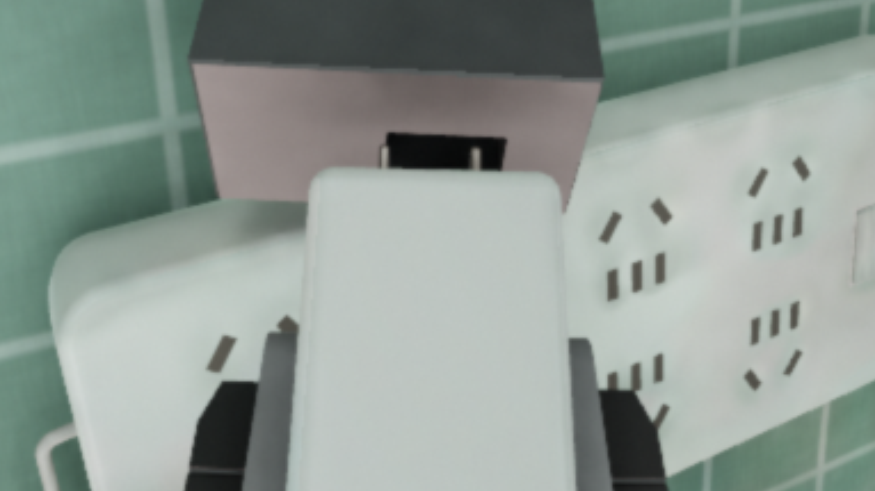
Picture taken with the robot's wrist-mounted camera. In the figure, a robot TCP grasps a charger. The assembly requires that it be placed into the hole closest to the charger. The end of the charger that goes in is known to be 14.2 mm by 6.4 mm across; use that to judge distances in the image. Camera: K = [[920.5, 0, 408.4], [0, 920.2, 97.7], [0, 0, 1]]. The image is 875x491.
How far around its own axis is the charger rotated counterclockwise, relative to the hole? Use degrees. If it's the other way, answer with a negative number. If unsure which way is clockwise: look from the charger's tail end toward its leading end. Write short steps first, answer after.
Across its leading end, its midline runs from (379, 152) to (480, 154)
Matched to the hole, that would run from (379, 152) to (479, 155)
So it's rolled about 1° counterclockwise
Answer: 1

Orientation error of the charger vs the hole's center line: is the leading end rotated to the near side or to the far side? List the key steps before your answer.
If it were straight, the charger would be seen about 52° from end-on
It's seen about 67° from end-on
Its tail end leans 67 - 52 = 15° to the far side, so its leading end points to the near side
Answer: Near side

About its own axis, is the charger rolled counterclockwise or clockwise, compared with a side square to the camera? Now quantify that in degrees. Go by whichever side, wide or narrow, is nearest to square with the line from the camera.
Clockwise, 1°

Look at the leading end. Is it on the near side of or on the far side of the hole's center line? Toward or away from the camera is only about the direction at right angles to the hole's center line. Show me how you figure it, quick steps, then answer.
Leading end at (429, 153), hole at (444, 156)
Gap along the axis ≈ 7.5 mm
Pushed straight in, it lands at (430, 113)
Its miss has a component of 42.9 px to the near side
Scale that way ≈ 4.16 px/mm
Offset = 42.9 / 4.16 = 10.3 mm
Answer: Near side
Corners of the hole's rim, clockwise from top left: (386, 132), (507, 137), (499, 179), (384, 173)
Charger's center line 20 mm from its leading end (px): (427, 293)
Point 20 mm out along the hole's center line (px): (443, 268)
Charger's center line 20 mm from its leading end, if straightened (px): (427, 278)
